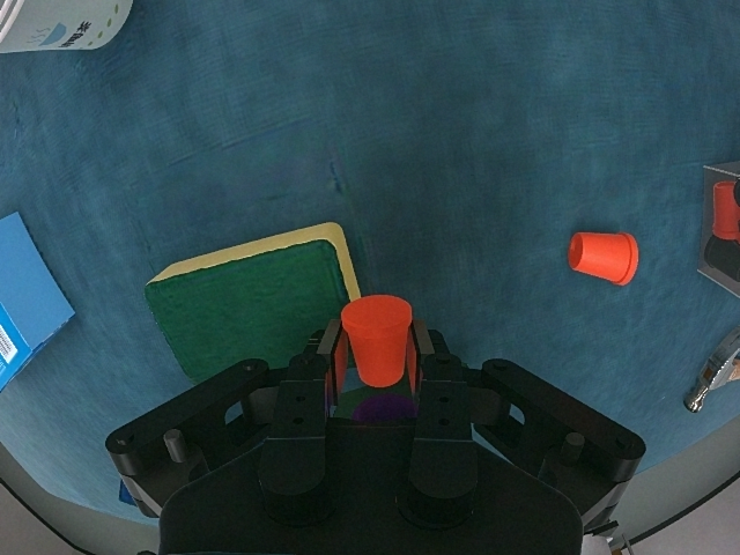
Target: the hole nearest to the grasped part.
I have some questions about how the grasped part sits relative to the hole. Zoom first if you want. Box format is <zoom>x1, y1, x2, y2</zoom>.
<zoom>280, 280, 490, 490</zoom>
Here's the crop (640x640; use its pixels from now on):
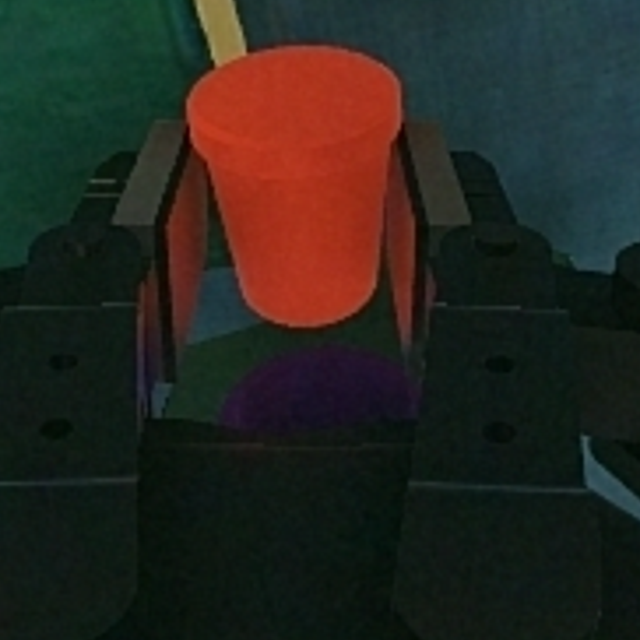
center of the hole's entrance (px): (325, 417)
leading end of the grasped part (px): (309, 286)
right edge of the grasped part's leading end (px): (376, 280)
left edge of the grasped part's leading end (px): (242, 291)
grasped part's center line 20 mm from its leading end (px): (300, 176)
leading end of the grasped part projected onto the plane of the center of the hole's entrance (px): (316, 368)
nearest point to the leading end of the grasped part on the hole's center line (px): (318, 334)
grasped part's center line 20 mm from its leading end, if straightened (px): (300, 178)
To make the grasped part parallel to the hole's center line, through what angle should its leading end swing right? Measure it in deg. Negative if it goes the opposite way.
0
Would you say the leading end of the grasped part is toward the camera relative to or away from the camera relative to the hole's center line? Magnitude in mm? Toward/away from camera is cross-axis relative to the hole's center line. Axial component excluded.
away, 11.1 mm
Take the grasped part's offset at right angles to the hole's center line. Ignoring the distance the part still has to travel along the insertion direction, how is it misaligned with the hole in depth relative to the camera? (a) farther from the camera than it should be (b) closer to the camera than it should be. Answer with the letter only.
a
